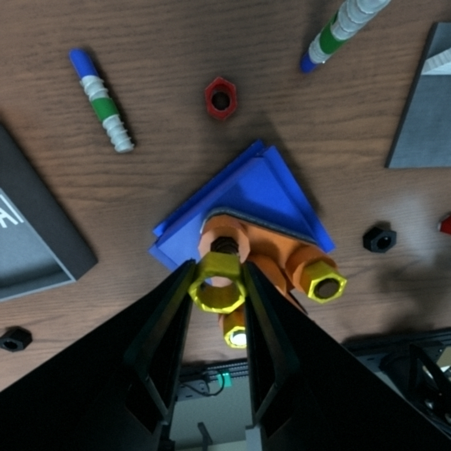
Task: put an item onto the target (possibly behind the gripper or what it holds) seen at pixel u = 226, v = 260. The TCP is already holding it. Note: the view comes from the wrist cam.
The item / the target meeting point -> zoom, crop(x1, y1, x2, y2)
crop(170, 230, 270, 330)
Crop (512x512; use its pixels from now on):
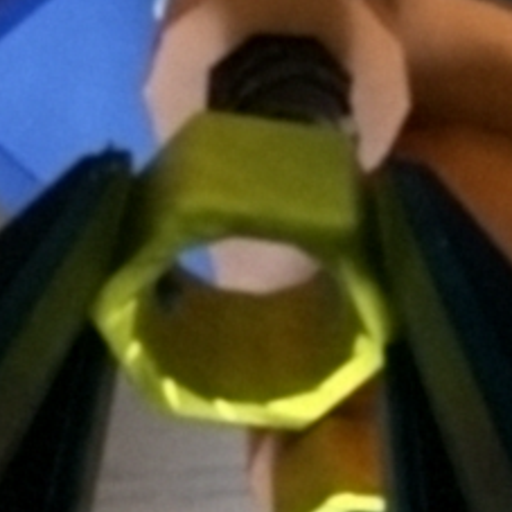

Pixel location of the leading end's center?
(253, 219)

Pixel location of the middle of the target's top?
(290, 156)

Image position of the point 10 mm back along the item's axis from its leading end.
(249, 282)

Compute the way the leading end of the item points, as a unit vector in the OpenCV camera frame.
[0.01, -0.42, 0.91]

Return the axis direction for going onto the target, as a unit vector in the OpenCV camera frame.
[-0.05, -0.38, 0.92]

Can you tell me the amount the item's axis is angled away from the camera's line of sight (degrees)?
41.6

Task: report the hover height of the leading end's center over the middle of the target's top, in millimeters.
16.5

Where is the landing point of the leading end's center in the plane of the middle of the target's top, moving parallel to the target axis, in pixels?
(251, 141)

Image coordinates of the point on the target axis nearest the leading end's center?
(298, 234)

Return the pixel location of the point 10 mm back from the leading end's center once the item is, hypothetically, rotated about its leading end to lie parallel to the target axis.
(255, 279)

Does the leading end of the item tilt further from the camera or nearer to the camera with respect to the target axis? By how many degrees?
2.6° nearer

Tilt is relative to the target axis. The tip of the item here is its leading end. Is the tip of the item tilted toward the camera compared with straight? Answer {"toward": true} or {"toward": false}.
{"toward": true}

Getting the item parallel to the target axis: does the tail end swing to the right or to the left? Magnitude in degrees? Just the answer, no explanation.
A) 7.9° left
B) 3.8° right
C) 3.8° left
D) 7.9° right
B

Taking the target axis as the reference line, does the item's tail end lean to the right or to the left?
Left

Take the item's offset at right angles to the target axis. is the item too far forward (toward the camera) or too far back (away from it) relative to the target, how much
too far forward, 2.8 mm
